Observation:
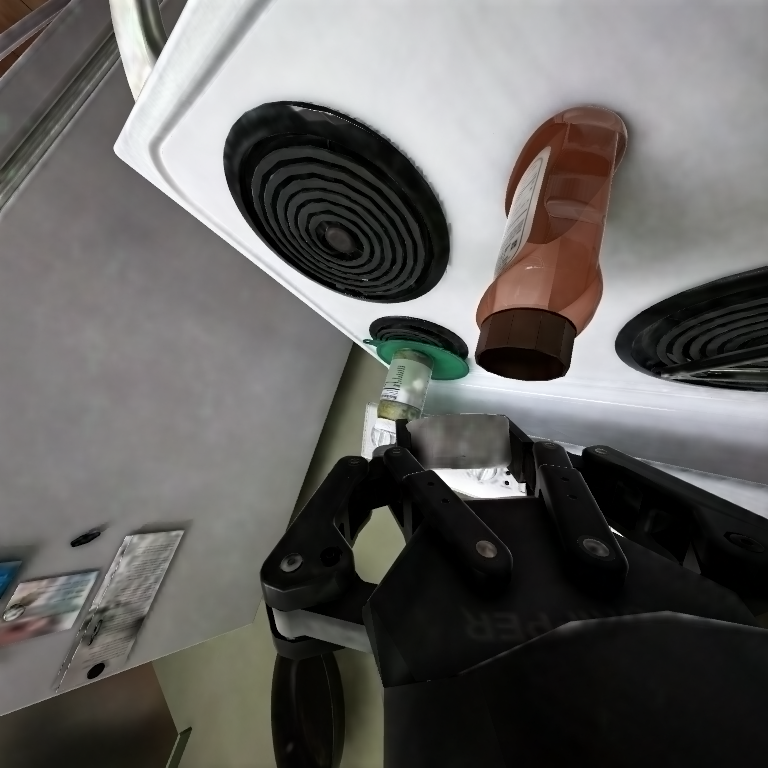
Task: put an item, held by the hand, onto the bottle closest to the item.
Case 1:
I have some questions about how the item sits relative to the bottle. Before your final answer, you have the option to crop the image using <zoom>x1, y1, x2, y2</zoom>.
<zoom>370, 250, 640, 520</zoom>
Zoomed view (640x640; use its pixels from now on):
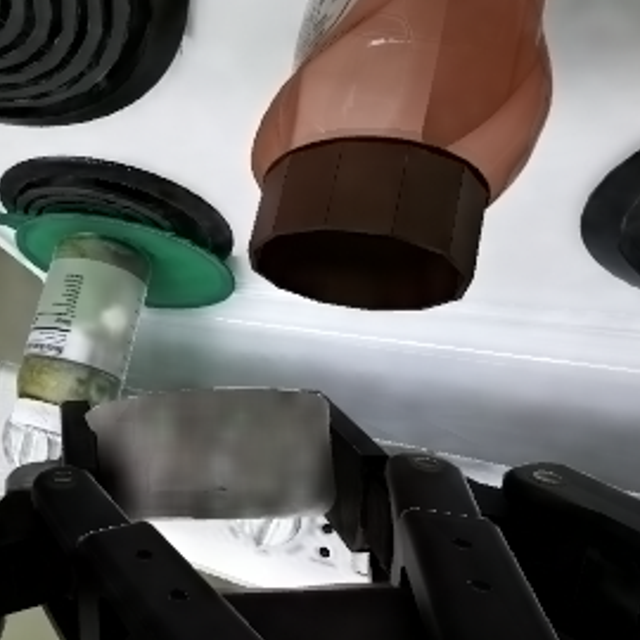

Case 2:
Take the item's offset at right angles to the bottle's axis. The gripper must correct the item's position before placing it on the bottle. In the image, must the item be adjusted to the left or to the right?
To the right

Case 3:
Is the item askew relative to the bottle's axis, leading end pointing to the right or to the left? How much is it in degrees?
19° left

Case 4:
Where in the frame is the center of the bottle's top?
(351, 273)

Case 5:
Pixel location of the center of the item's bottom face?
(201, 410)

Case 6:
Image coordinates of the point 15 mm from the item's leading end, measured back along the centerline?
(207, 476)

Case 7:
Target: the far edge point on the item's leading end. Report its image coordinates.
(205, 426)

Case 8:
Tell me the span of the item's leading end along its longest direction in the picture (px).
243

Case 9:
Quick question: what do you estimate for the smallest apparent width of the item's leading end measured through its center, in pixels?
39

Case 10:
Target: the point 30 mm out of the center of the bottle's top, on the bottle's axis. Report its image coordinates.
(324, 395)

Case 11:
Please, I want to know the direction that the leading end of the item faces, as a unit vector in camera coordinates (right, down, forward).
[-0.02, -0.95, 0.31]

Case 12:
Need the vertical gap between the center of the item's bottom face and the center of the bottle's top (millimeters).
40.8

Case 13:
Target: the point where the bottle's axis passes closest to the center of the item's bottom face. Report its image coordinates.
(314, 442)

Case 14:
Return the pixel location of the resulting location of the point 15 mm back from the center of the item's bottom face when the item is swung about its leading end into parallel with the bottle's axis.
(184, 473)

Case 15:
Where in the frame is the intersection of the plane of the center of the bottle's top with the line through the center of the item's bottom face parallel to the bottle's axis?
(242, 252)

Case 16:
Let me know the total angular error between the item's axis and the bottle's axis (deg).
19
